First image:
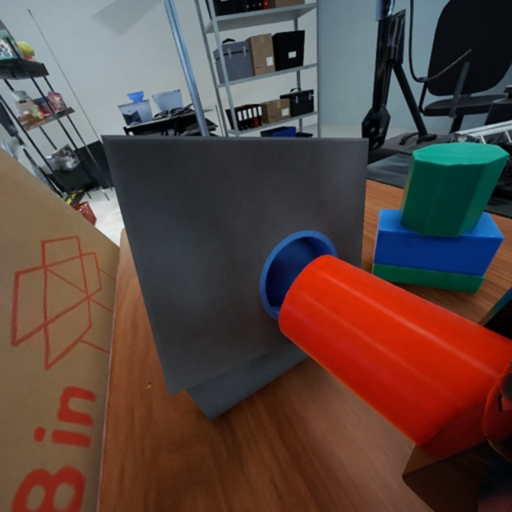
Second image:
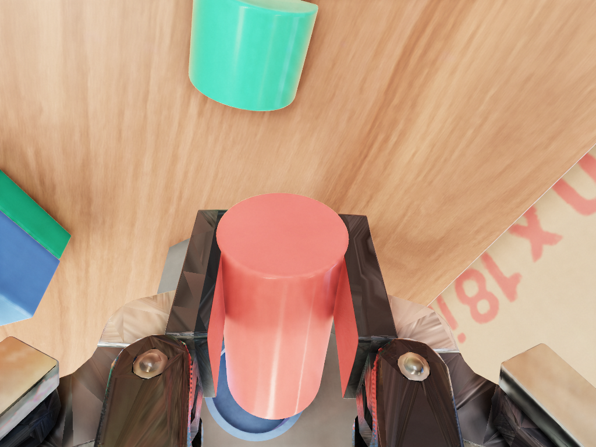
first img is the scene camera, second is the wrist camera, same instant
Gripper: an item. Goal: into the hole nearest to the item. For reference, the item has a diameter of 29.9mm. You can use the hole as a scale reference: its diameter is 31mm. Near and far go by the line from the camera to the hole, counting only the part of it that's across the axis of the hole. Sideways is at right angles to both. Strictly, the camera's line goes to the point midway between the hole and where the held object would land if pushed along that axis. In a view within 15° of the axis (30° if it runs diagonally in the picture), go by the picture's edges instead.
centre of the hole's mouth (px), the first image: (302, 278)
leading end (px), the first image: (308, 294)
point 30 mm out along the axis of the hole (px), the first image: (379, 317)
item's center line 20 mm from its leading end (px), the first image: (367, 332)
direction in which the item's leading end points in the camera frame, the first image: [-0.68, -0.42, 0.61]
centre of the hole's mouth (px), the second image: (257, 381)
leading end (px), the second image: (274, 373)
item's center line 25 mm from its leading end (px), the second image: (277, 326)
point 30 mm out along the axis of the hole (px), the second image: (277, 361)
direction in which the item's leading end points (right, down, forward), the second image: [-0.07, 0.77, 0.63]
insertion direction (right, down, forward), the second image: [-0.26, 0.50, 0.82]
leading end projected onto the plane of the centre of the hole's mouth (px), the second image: (269, 377)
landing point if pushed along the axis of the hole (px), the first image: (295, 287)
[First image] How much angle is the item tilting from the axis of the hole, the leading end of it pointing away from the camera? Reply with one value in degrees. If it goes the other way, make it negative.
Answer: -22
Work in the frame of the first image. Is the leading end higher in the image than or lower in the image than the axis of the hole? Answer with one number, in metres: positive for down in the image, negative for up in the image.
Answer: 0.004
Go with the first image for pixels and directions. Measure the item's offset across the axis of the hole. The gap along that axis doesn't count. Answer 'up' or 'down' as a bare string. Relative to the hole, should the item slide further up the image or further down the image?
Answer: up
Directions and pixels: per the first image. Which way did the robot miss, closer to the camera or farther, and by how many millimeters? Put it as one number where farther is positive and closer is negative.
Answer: -1 mm
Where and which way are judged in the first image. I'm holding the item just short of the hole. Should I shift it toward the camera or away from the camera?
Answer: I should shift it away from the camera.
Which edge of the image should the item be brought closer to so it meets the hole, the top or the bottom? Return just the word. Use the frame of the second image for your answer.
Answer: bottom
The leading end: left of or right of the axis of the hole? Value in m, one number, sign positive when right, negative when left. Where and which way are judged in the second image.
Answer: 0.004
